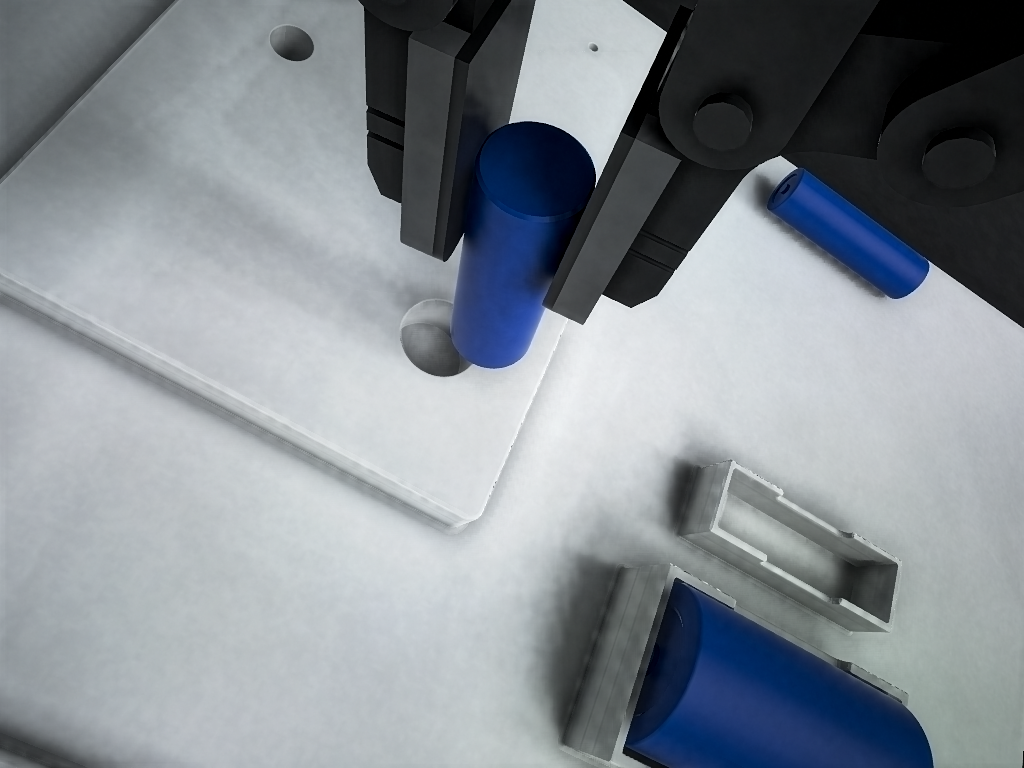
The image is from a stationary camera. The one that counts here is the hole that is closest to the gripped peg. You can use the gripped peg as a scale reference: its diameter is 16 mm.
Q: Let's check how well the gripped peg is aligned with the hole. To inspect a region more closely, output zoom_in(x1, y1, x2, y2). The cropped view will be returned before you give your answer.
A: zoom_in(360, 70, 760, 470)
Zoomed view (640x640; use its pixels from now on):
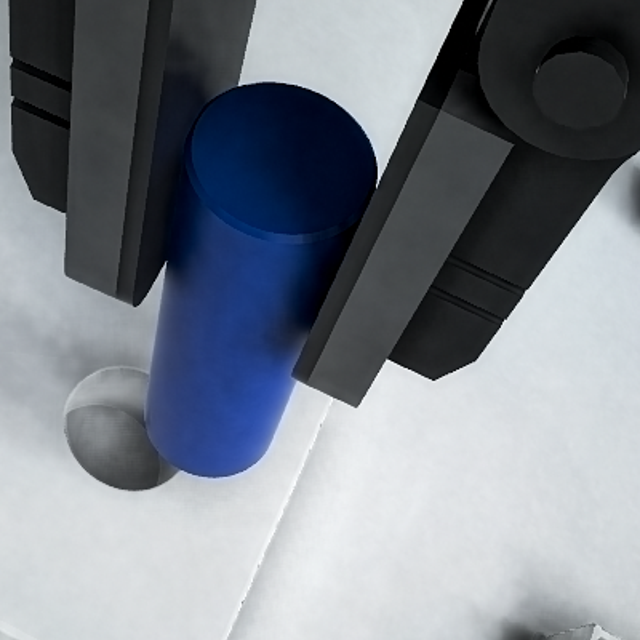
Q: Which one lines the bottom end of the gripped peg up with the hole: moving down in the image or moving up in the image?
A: up
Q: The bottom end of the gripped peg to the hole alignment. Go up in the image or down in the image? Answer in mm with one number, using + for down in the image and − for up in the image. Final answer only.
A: -2.6
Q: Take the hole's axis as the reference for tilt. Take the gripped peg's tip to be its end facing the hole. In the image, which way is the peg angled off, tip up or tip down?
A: Tip down
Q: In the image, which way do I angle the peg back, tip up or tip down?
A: Tip up
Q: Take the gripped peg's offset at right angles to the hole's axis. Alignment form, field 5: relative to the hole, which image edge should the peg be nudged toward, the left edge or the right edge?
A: Left edge
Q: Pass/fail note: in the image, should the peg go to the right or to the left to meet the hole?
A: To the left
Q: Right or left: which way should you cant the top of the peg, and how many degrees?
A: Right, 12.8 degrees
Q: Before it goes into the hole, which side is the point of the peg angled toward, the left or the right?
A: It's angled toward the right.
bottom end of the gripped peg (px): [209, 418]
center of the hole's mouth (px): [128, 427]
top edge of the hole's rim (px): [130, 367]
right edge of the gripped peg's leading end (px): [275, 421]
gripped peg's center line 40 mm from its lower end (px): [264, 222]
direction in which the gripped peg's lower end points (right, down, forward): [-0.15, 0.37, 0.92]
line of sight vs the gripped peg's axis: 26.7 degrees
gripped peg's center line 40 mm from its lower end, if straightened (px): [360, 261]
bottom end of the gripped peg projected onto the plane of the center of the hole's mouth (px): [176, 453]
